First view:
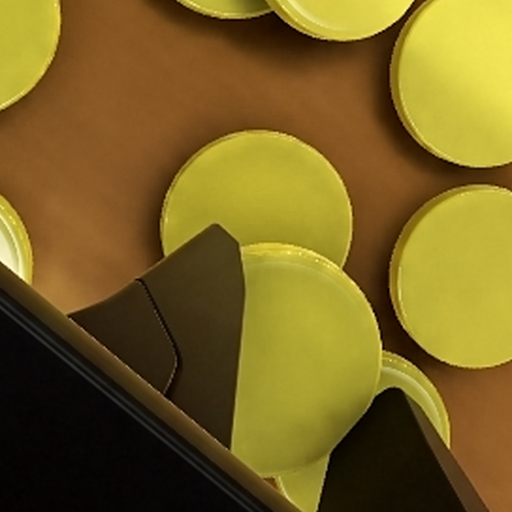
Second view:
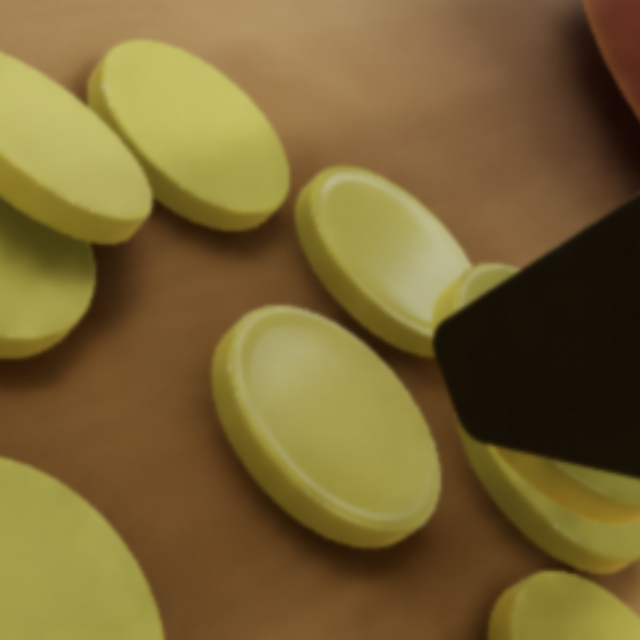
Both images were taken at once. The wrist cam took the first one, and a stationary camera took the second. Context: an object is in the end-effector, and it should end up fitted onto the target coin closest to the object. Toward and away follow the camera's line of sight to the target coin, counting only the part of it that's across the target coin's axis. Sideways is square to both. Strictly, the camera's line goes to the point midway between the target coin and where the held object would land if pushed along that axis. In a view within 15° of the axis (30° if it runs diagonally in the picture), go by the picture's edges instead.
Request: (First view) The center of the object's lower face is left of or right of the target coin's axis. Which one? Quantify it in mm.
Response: left, 7.6 mm

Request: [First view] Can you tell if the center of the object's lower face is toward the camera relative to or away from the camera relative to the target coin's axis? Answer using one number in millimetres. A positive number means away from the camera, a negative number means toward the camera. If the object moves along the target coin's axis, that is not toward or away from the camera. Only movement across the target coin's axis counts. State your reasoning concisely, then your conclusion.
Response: The first view: leading end at x=265, y=353, target coin at x=260, y=229
The second view: leading end at x=541, y=397, target coin at x=339, y=412
Let g be the gap along the axis, d the offset away from the first view's camera, and s the offset to the right in the first view
s ≈ -7.6 mm
In the first view it looks 12.7 mm out along the axis: 0.29 g + 0.95 d + 0.11 s = 12.7
In the second view it looks 16.2 mm out along the axis: 0.83 g + 0.49 d + 0.27 s = 16.2
Solving: g = 16.6 mm, d = 9.2 mm
Answer: +9.2
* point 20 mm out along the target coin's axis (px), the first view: x=288, y=269
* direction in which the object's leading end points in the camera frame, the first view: [-0.18, -0.06, 0.98]
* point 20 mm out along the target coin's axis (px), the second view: x=473, y=305
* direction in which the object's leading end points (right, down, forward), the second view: [-0.49, 0.60, 0.63]
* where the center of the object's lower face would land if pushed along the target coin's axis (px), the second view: x=425, y=479
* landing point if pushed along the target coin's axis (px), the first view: x=244, y=309

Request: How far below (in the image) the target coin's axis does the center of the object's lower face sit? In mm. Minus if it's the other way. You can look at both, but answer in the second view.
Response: +10.9

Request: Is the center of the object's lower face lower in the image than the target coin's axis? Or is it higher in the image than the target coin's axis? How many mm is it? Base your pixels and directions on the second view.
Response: lower, 10.9 mm
